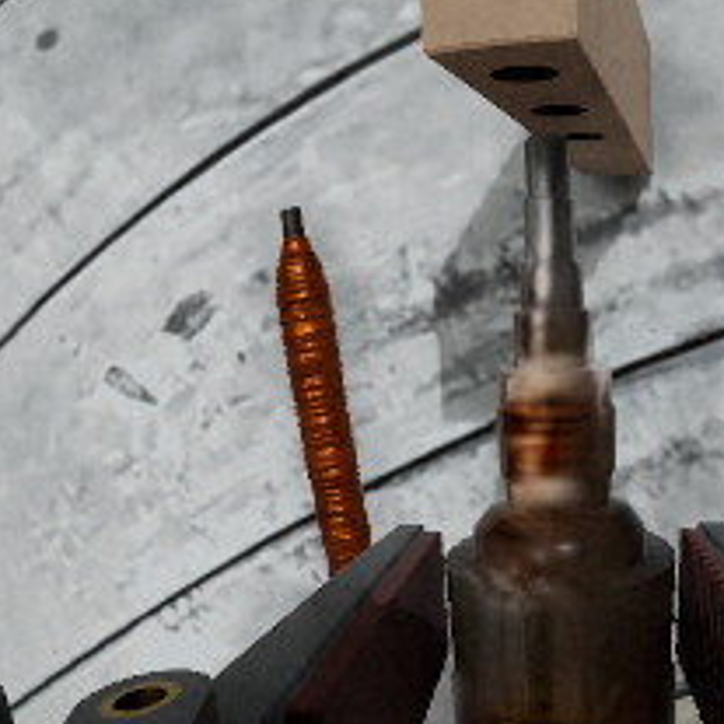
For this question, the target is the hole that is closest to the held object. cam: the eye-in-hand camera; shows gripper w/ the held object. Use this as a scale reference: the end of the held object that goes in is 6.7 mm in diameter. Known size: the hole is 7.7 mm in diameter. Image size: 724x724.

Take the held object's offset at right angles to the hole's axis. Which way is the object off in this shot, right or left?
It's off to the left.
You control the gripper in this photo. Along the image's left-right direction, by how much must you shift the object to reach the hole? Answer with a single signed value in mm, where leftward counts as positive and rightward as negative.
-1.7 mm
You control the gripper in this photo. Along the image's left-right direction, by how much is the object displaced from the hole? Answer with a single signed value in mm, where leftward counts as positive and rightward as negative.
+1.7 mm
